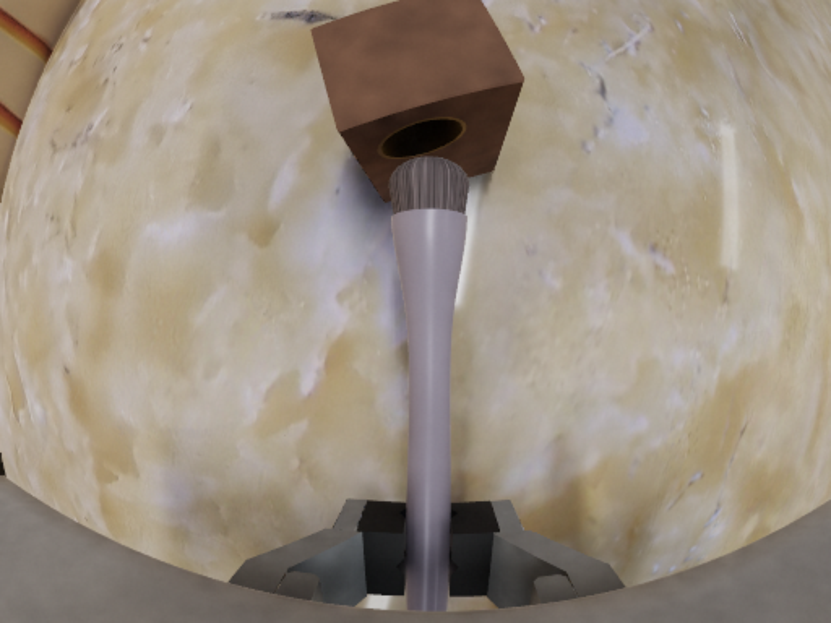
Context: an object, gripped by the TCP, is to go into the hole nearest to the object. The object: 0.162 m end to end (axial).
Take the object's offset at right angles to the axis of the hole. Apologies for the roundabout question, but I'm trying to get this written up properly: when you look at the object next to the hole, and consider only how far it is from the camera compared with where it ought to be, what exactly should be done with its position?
Move it farther from the camera
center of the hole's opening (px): (422,139)
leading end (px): (428,159)
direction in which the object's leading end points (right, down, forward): [0.00, -1.00, 0.00]
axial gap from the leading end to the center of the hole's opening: 6.2 mm
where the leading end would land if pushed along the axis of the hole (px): (420,135)
